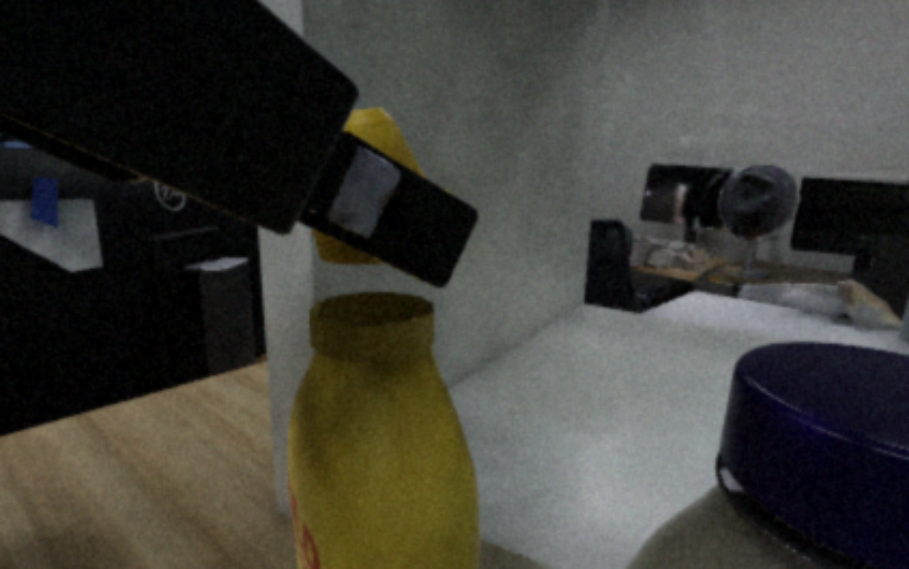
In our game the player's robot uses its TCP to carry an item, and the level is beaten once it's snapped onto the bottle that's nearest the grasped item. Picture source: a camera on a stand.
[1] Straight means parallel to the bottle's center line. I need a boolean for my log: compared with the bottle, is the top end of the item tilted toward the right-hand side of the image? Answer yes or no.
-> no
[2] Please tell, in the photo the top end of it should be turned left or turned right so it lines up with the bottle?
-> right
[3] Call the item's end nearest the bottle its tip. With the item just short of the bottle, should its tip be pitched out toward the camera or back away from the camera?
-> Out toward the camera
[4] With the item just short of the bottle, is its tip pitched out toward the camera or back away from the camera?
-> Back away from the camera
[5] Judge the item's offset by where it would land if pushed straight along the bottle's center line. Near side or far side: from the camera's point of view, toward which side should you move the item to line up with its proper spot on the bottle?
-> Near side
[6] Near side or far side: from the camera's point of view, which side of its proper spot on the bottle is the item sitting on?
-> Far side
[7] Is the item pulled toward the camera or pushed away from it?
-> pushed
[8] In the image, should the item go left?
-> Yes
